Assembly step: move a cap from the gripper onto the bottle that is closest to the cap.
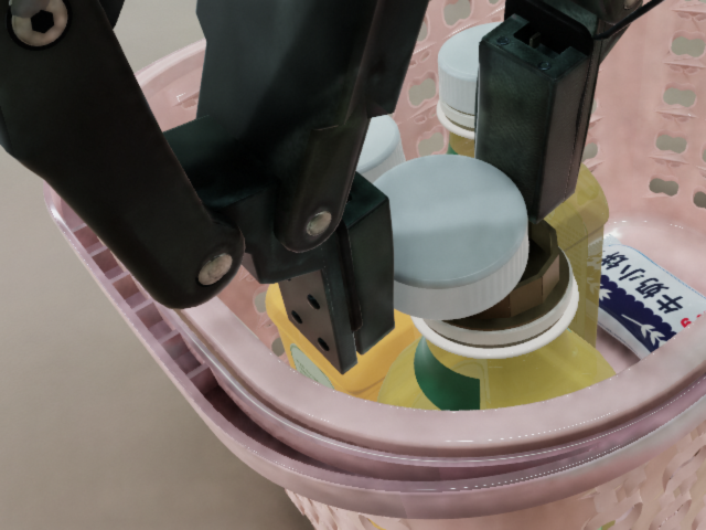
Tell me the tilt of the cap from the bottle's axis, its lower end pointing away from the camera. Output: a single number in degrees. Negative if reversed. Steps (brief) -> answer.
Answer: Lower end at (442, 249)
10 mm back along its center line: (440, 222)
If it were straight, that would be at (438, 215)
The difference has a component of 5.8 px closer to the camera
At about 2.81 px/mm, that's 5.8 / 2.81 = 2.1 mm
Its rear end leans asin(2.1 / 10) = 12° that way, so its lower end points farther from the camera
Answer: +12
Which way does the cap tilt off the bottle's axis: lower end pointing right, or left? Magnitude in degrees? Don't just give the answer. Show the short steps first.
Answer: Lower end at (442, 249)
10 mm back along its center line: (440, 222)
If it were straight, that would be at (438, 215)
The difference has a component of 1.2 px right
At about 4.52 px/mm, that's 1.2 / 4.52 = 0.3 mm
Its rear end leans asin(0.3 / 10) = 2° that way, so its lower end points left
Answer: 2° left
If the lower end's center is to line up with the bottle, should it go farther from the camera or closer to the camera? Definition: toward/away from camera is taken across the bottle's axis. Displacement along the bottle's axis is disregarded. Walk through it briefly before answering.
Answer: Lower end at (442, 249), bottle at (487, 245)
Gap along the axis ≈ 4.2 mm
Pushed straight on, it lands at (444, 263)
Its miss has a component of 12.9 px closer to the camera
Scale that way ≈ 2.79 px/mm
Offset = 12.9 / 2.79 = 4.6 mm
Answer: Farther
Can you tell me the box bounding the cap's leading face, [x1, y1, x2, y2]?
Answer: [359, 186, 527, 320]
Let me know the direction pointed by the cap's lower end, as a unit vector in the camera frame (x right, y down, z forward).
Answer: [0.14, 0.59, 0.80]
